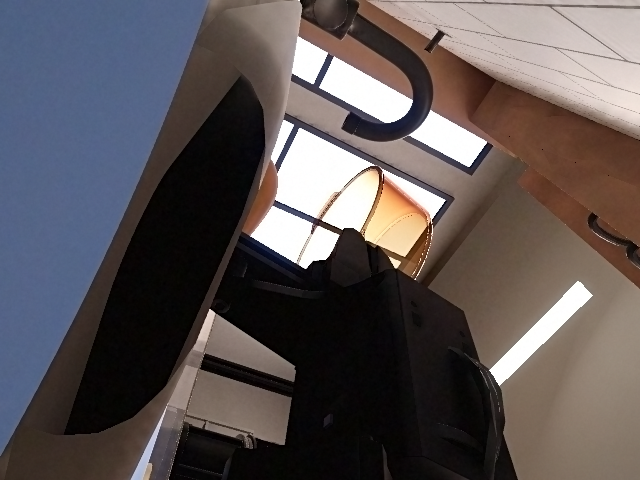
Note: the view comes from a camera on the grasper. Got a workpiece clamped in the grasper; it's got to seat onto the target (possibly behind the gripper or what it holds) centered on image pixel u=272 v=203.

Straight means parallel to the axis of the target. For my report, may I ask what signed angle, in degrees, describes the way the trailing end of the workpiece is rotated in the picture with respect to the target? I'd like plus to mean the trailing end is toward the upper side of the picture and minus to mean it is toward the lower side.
-9°
